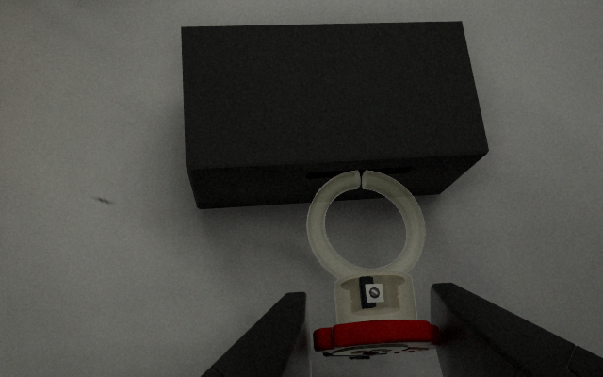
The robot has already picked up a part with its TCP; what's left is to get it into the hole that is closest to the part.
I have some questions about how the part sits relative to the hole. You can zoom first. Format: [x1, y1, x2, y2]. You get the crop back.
[140, 7, 510, 377]
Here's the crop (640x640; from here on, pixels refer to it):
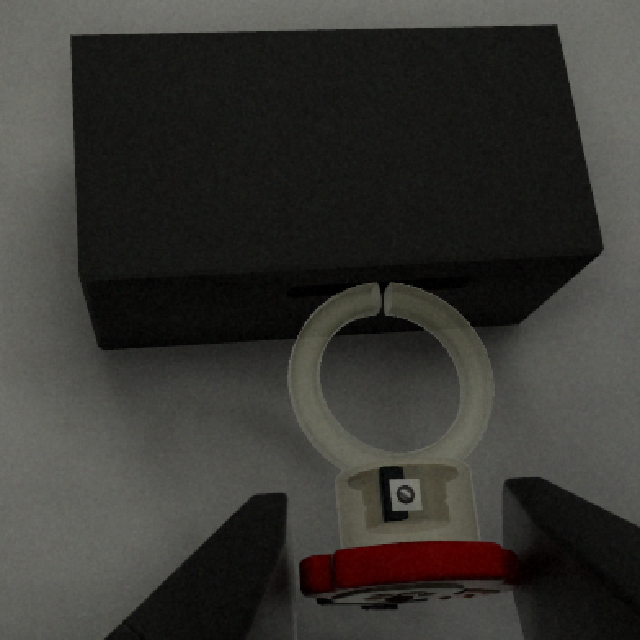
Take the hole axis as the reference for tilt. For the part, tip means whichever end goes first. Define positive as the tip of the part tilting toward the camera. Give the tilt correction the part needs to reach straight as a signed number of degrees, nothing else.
4
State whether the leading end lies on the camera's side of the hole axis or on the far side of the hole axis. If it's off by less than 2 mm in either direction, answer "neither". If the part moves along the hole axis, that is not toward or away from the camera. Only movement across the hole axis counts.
Camera's side
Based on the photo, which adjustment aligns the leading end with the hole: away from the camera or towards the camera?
Away
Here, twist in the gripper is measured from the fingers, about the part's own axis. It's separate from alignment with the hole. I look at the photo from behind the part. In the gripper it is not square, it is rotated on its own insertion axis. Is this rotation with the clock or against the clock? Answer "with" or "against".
with
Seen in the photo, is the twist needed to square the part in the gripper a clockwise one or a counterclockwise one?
It's a counterclockwise twist.
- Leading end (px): (380, 286)
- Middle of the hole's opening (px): (380, 287)
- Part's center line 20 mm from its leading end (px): (400, 458)
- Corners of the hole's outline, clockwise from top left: (290, 286), (476, 276), (466, 287), (286, 298)
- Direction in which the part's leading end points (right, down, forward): [-0.07, -0.93, 0.36]
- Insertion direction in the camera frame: [-0.09, -0.95, 0.30]
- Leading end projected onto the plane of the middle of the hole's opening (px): (377, 261)
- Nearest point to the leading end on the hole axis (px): (383, 310)
